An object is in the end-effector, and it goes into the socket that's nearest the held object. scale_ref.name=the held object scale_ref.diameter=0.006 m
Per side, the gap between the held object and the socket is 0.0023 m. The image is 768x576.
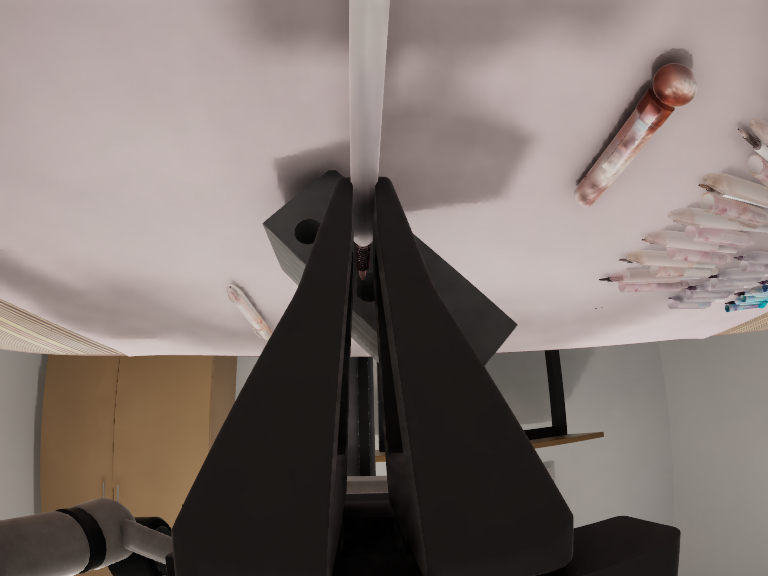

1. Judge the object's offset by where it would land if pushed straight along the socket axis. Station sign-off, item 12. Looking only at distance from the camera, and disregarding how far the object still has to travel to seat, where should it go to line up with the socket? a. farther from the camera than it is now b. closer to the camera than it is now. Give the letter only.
a

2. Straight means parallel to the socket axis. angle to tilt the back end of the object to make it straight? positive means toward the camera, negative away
+7°

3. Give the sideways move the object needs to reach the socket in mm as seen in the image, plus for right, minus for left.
+2.4 mm

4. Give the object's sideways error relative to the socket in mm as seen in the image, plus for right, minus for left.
-2.4 mm
